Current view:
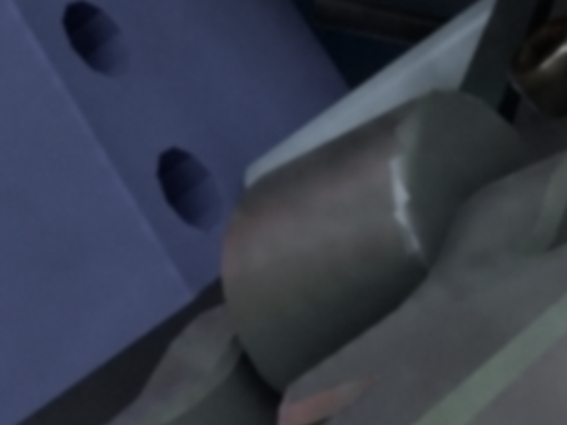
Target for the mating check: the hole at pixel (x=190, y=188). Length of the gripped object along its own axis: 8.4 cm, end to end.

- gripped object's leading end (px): [262, 194]
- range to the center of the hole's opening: 13.0 cm
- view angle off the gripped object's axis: 60 deg
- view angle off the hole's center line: 58 deg
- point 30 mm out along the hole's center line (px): [421, 19]
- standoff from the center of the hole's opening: 2.3 mm
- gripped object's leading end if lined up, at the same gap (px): [207, 176]
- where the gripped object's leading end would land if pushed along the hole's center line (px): [246, 205]
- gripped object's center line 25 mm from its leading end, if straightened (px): [447, 61]

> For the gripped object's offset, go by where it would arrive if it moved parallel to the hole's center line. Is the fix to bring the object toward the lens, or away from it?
Toward the lens, 7.1 mm.

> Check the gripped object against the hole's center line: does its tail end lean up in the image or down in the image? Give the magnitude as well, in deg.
0 deg

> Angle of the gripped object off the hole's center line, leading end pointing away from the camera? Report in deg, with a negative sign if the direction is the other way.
+1

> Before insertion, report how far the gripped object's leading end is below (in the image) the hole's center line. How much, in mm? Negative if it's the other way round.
+4.8

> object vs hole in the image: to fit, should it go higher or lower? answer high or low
high
